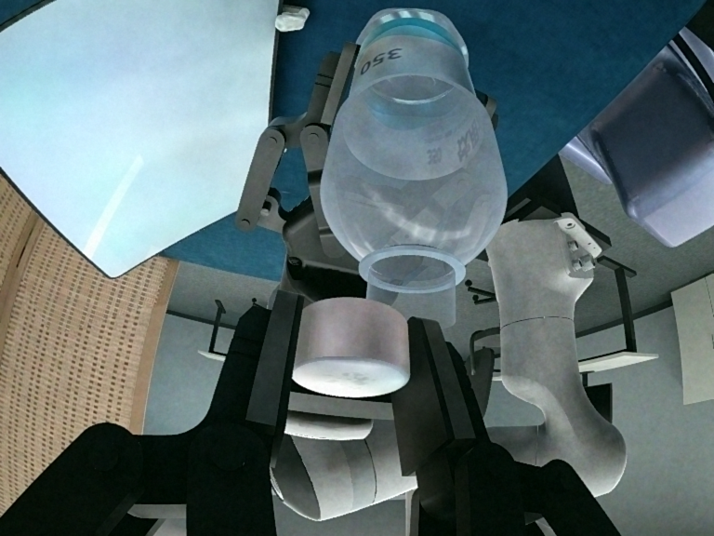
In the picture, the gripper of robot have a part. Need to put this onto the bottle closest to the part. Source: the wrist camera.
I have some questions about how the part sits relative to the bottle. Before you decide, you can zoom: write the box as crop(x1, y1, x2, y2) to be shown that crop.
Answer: crop(160, 160, 500, 500)
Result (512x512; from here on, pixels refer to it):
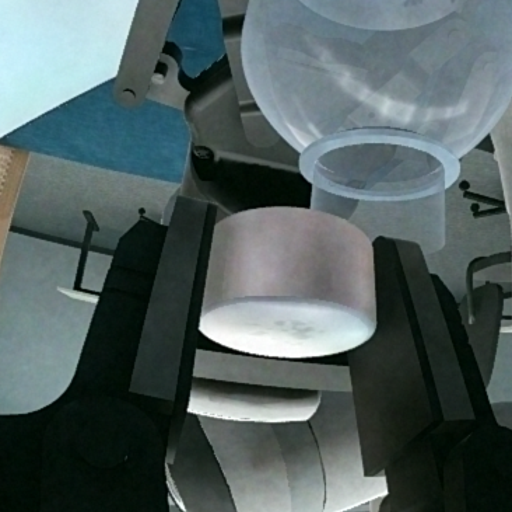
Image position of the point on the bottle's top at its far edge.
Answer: x=371, y=201
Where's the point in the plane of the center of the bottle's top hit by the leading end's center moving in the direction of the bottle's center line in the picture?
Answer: x=298, y=165
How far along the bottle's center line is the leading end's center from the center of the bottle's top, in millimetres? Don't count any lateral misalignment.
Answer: 17 mm
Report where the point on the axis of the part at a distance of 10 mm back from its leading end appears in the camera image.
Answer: x=285, y=305
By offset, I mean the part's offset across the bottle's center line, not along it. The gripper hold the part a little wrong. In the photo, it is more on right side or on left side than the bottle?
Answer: Left side
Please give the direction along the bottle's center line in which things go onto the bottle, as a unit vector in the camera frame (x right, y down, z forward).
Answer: [0.10, -0.91, 0.41]
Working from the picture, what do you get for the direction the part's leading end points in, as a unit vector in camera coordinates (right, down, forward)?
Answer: [0.04, -0.77, 0.64]
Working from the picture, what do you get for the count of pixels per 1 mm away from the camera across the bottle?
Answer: 2.1
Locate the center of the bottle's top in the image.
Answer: x=379, y=173
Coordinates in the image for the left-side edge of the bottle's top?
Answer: x=297, y=167
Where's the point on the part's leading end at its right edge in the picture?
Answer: x=372, y=254
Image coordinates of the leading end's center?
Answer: x=288, y=253
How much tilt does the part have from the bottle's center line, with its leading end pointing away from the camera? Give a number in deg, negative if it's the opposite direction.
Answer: 16
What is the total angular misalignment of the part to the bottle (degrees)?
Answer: 16
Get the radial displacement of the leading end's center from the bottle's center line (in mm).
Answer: 16
